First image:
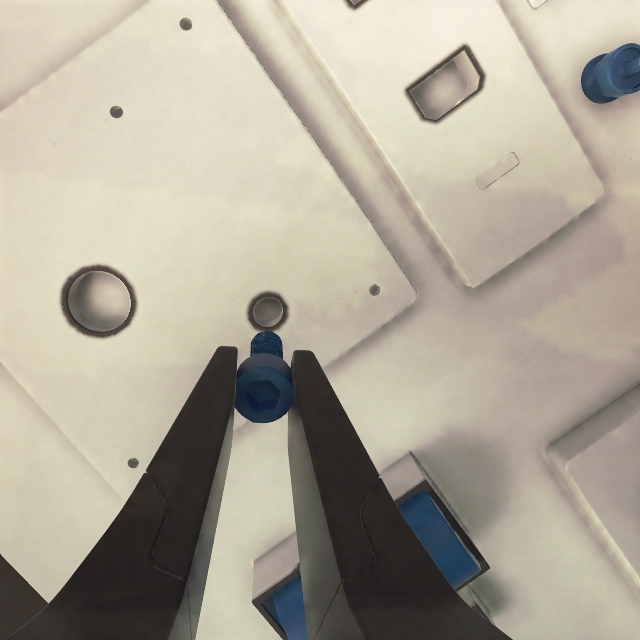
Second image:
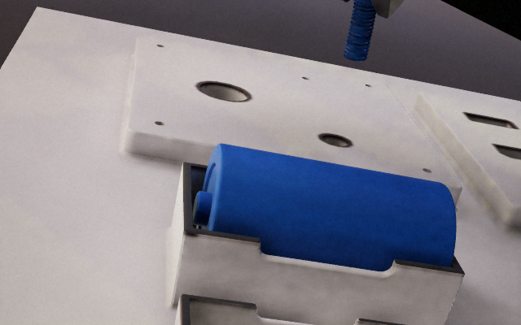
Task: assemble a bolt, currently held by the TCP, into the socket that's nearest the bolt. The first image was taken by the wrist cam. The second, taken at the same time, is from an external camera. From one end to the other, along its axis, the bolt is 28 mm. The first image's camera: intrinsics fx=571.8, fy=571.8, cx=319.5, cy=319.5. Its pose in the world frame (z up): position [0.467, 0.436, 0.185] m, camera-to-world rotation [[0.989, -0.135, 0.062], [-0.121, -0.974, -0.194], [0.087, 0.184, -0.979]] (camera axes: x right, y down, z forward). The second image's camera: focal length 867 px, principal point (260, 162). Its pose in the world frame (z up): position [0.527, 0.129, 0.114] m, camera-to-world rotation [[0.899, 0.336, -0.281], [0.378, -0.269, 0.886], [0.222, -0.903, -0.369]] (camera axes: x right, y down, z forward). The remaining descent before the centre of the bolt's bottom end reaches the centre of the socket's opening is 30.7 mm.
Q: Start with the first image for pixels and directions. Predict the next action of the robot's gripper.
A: Swing the bolt's tail end 8° toward the top of the picture, pivoting on its leading end. Move the bolt 2.9 mm toward the top of the picture. Then guide it straight in.
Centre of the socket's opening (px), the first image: (267, 312)
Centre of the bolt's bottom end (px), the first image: (266, 345)
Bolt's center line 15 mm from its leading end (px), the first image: (265, 369)
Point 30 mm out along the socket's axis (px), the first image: (267, 333)
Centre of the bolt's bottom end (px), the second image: (355, 57)
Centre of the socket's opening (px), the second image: (335, 140)
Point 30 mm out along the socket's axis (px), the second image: (358, 58)
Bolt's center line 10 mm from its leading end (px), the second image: (360, 28)
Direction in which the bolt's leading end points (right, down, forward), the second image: [-0.13, 0.87, 0.48]
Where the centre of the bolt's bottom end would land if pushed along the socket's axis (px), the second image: (331, 141)
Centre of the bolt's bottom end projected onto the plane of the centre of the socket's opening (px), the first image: (267, 321)

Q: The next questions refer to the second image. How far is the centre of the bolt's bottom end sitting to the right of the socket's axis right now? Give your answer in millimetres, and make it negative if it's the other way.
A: -1.2

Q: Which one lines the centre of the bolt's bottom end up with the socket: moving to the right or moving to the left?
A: Right
